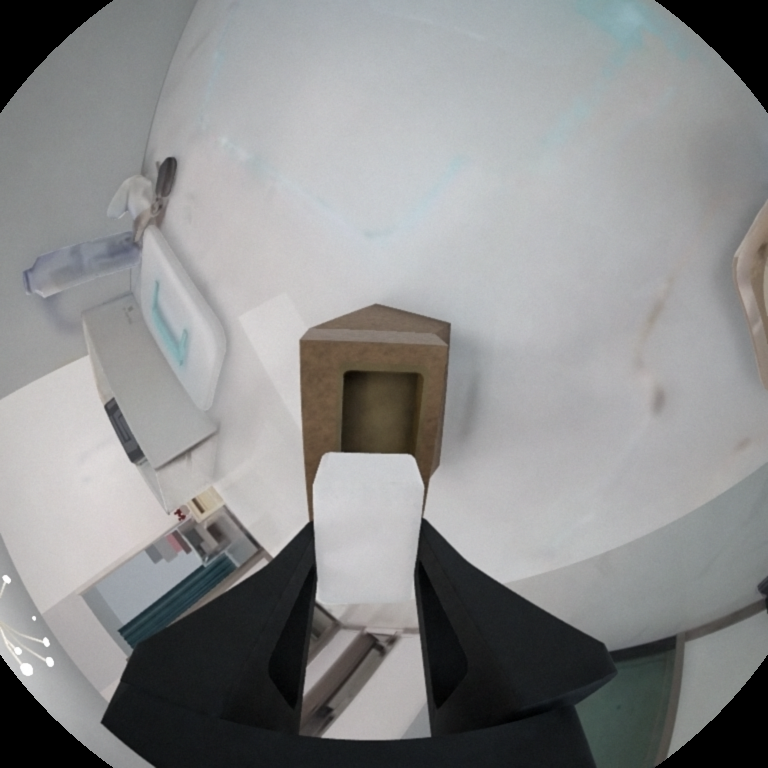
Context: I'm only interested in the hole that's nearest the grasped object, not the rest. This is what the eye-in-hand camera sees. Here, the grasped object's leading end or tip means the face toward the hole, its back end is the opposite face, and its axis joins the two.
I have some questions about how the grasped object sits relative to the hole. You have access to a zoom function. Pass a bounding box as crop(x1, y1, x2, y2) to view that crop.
crop(180, 320, 470, 610)
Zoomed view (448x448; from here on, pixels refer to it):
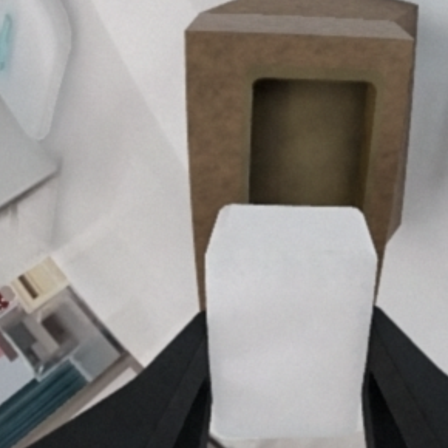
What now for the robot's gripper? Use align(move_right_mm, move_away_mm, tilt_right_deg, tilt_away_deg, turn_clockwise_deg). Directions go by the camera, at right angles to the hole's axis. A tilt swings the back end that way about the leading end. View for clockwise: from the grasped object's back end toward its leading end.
align(8.2, -16.4, 1, 9, 1)
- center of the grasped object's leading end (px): [286, 302]
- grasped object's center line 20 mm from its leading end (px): [286, 353]
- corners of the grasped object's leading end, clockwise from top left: [214, 201], [362, 205], [347, 379], [223, 377]
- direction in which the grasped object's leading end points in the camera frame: [-0.05, -0.18, 0.98]
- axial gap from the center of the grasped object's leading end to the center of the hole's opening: 38.4 mm
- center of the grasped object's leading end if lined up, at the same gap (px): [317, 248]
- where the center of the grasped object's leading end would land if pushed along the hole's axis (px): [283, 218]
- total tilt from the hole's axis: 9 degrees
